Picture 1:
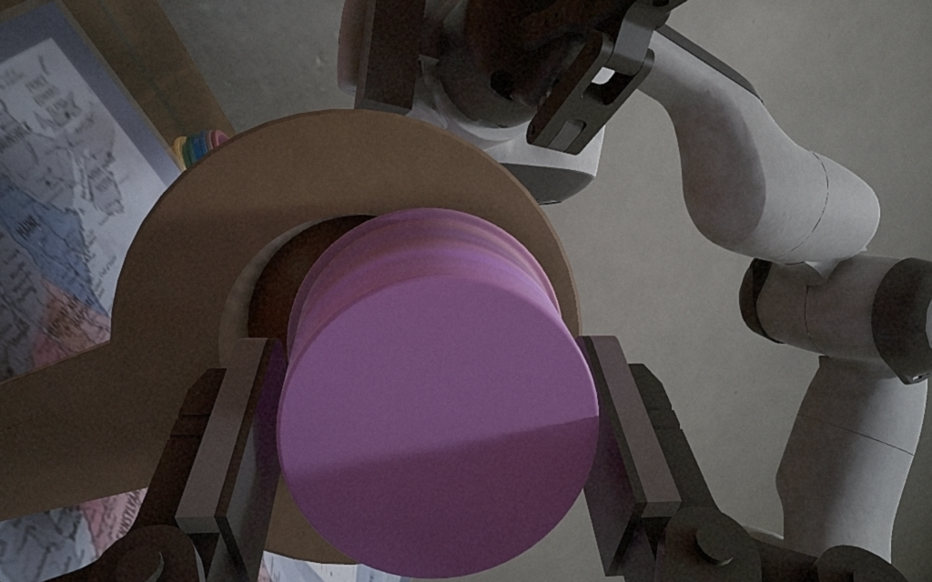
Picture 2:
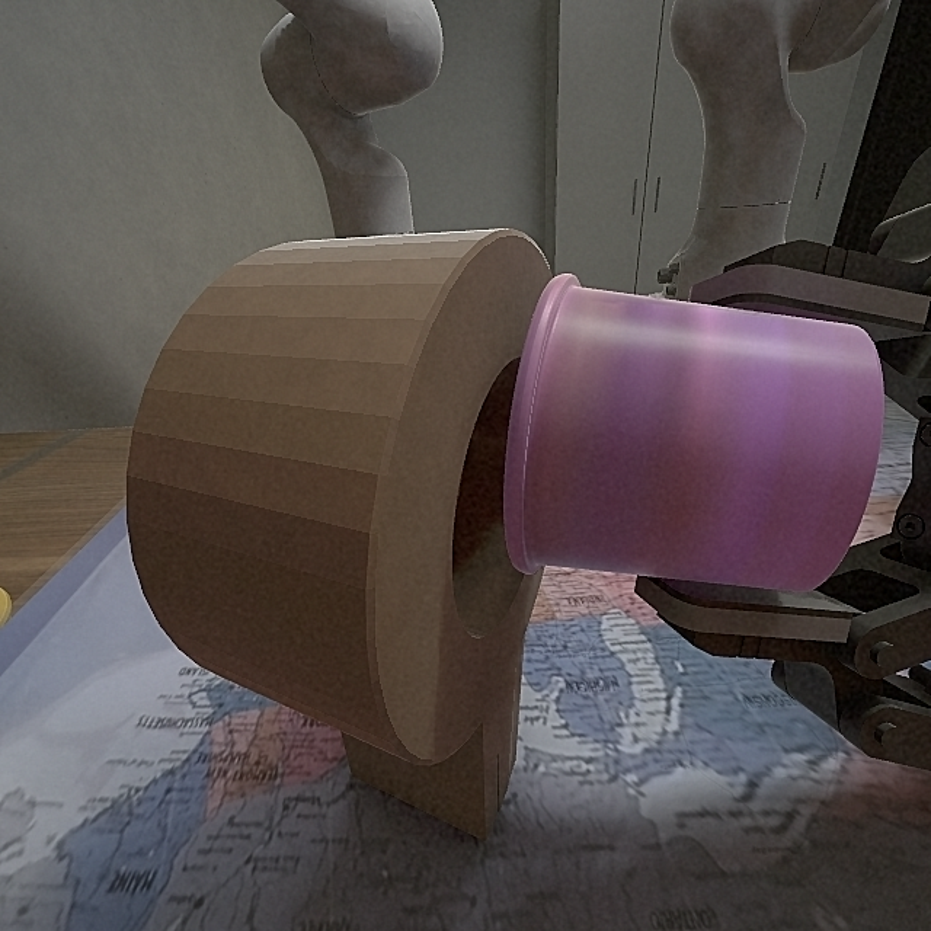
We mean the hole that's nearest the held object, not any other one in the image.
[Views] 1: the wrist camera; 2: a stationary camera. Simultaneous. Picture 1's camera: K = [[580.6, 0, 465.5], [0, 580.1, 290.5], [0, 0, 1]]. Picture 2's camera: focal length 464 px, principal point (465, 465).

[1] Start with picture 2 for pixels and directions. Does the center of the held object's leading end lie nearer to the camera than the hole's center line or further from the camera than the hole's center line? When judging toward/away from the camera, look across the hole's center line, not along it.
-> nearer

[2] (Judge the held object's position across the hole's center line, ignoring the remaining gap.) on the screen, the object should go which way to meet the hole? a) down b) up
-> a

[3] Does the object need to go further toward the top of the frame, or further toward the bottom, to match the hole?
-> Further toward the bottom

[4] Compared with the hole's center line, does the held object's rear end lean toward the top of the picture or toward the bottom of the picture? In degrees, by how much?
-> 0°

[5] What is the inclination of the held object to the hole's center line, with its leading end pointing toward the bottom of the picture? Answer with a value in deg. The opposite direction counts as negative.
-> 0

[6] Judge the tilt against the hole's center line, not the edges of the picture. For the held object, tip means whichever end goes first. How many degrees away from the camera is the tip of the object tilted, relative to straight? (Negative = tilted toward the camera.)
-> -3°

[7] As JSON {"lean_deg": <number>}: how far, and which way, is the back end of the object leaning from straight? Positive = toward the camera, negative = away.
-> {"lean_deg": -3}
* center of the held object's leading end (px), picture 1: (428, 344)
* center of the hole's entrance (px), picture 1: (357, 348)
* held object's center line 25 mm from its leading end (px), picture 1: (433, 376)
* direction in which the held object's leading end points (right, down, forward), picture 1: [-0.11, -0.18, 0.98]
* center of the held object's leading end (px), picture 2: (545, 428)
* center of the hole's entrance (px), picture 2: (512, 497)
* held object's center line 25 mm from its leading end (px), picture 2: (658, 442)
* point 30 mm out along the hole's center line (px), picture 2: (638, 519)
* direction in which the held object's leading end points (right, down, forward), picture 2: [-0.93, -0.15, 0.34]
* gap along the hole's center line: 7 mm
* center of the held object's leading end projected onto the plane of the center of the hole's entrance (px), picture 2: (518, 425)
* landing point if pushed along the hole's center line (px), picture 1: (427, 339)

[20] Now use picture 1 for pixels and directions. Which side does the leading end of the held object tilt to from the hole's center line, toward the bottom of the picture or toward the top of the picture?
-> up

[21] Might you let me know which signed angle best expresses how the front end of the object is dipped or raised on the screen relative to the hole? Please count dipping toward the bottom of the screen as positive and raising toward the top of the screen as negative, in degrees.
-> -3°

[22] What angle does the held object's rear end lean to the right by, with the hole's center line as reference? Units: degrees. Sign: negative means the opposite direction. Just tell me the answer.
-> -1

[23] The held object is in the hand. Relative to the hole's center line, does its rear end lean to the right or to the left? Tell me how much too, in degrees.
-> 1° left
